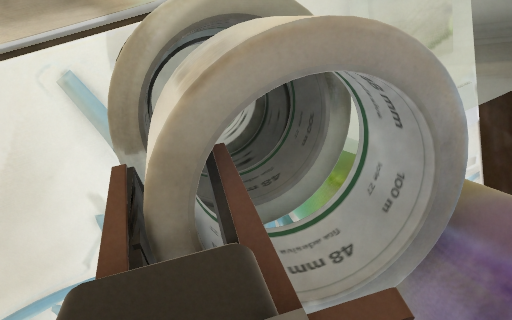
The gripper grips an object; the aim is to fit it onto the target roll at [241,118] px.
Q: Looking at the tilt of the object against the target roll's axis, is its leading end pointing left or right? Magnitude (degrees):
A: 0°
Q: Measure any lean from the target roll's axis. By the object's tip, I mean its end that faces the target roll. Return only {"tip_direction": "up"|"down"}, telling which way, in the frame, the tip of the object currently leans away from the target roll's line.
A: {"tip_direction": "up"}
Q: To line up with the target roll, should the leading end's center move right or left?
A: Left
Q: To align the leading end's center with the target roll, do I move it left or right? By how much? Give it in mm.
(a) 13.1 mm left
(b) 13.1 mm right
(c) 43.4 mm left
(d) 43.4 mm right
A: a
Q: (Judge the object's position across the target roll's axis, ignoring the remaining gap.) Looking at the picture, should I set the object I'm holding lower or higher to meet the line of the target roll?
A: higher
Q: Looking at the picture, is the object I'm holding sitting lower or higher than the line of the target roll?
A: lower
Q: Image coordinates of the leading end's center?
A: (276, 149)
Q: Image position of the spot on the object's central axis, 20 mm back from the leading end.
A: (293, 168)
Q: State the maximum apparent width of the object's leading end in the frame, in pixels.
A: 250
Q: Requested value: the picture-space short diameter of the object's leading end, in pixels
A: 223
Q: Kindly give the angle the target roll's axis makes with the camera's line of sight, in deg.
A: 15
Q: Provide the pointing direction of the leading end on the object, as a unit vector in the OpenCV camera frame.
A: [-0.25, -0.37, 0.89]
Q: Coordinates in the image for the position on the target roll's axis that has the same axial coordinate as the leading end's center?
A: (246, 122)
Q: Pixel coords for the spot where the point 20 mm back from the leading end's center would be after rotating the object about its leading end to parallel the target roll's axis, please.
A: (293, 162)
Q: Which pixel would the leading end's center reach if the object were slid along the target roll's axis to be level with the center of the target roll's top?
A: (269, 144)
